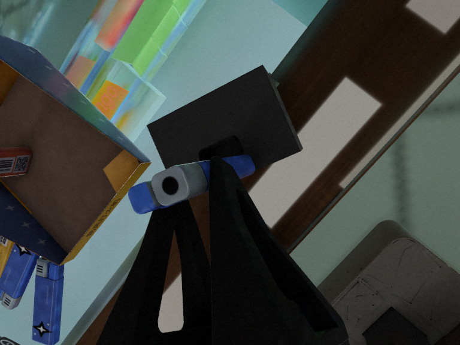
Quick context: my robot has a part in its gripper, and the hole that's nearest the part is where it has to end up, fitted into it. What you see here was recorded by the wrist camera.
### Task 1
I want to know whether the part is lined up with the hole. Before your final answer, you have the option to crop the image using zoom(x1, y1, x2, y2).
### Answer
zoom(140, 60, 330, 250)
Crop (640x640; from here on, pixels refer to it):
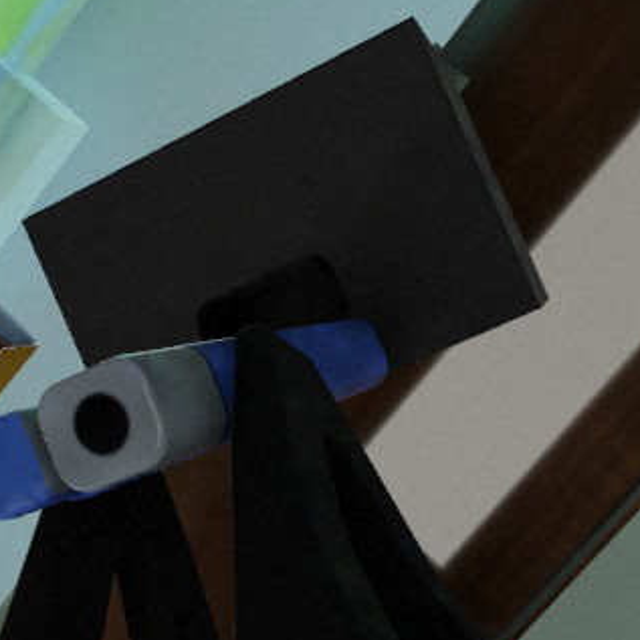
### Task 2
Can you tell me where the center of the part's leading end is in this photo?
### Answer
(316, 372)
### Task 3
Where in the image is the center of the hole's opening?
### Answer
(271, 315)
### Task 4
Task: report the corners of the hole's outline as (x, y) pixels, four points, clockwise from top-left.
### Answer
(189, 308), (323, 245), (357, 322), (221, 383)
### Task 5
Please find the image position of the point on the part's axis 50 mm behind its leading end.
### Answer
(190, 407)
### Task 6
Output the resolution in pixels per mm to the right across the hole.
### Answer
5.3
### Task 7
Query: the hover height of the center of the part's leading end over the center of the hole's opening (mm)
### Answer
11 mm
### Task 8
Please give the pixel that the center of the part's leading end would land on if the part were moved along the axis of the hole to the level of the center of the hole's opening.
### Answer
(331, 366)
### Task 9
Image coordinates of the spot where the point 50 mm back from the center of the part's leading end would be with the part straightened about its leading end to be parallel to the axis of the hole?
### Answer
(225, 409)
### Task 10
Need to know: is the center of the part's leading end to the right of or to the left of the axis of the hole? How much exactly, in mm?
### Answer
right, 11 mm
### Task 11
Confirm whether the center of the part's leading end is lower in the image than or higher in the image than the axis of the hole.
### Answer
lower
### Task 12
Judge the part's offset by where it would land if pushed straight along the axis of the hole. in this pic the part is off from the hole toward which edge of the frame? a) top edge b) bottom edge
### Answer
b
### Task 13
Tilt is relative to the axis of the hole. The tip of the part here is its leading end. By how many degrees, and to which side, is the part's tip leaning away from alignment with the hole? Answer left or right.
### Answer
5 degrees, right
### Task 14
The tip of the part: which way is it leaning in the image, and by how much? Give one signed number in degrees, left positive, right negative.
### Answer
-5°
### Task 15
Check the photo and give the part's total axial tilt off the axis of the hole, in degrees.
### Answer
5°
